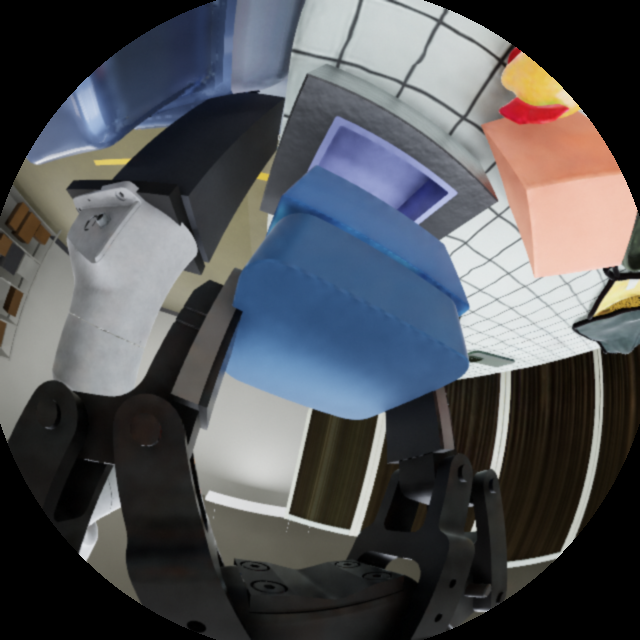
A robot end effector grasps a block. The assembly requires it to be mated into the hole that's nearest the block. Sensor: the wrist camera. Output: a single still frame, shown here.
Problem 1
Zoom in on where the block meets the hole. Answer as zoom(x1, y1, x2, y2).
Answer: zoom(190, 10, 560, 380)
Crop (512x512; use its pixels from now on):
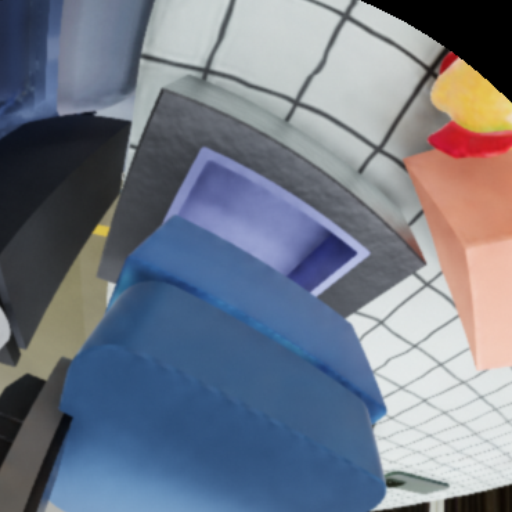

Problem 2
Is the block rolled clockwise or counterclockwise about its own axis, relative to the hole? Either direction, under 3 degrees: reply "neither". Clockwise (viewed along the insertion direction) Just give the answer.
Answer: neither

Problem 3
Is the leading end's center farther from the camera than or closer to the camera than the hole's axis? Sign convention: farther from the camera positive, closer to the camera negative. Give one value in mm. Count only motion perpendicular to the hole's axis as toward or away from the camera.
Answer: 0

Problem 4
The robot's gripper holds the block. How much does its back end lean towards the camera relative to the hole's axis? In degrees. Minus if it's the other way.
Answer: +21

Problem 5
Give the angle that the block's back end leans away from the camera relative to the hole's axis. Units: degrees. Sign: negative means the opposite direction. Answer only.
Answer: -21

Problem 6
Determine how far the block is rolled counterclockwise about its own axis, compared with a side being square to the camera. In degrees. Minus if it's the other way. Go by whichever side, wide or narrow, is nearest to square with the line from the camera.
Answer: -22
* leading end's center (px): [219, 342]
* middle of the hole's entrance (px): [245, 259]
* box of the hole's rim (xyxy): [147, 159, 358, 329]
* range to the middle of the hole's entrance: 13.6 cm
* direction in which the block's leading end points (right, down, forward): [0.18, -0.74, 0.65]
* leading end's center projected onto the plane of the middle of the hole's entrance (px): [234, 256]
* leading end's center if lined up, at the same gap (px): [233, 345]
